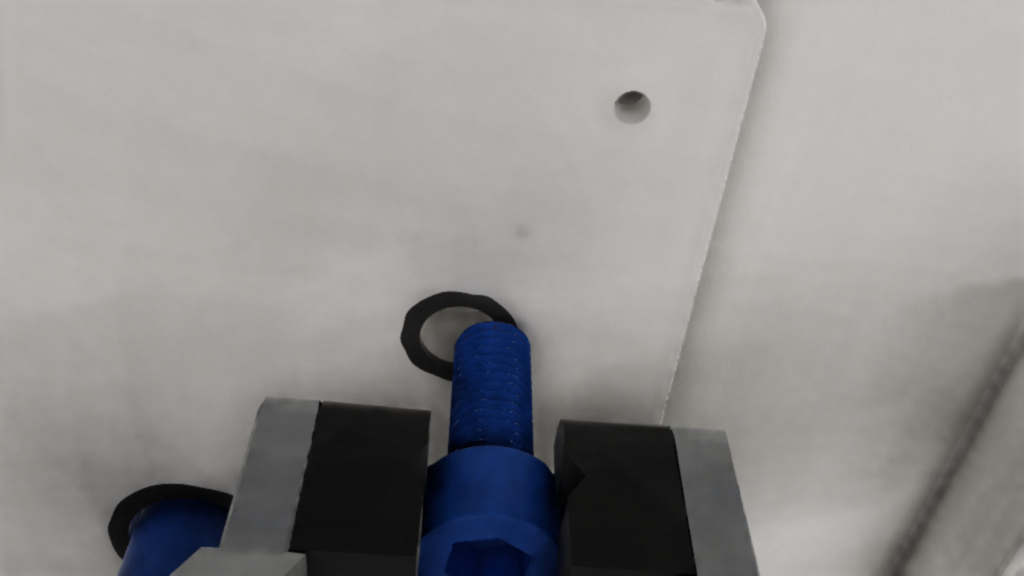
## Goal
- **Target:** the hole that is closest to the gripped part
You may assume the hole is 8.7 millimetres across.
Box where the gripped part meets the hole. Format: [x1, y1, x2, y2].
[310, 236, 650, 576]
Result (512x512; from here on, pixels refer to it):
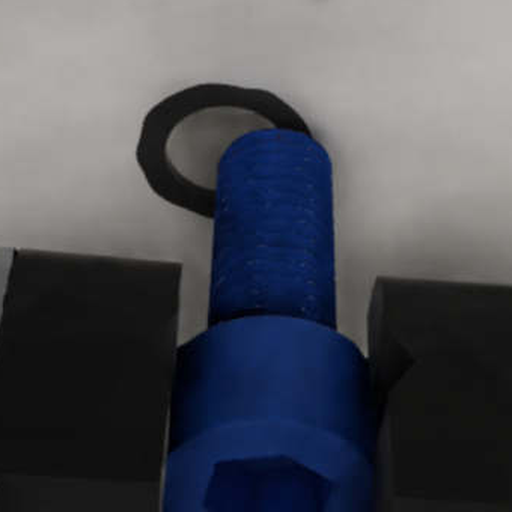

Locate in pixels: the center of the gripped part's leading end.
(274,167)

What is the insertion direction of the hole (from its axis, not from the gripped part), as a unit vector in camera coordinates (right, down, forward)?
[0.00, -0.60, 0.80]

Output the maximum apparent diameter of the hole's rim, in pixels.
123 px

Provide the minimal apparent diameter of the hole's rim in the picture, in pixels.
94 px

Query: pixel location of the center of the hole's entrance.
(226,154)

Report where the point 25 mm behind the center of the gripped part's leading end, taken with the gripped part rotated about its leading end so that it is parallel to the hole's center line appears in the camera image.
(268,447)

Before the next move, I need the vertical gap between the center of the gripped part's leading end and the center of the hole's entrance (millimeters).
1.0 mm

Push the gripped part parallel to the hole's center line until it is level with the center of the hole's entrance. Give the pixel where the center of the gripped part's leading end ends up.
(275,158)
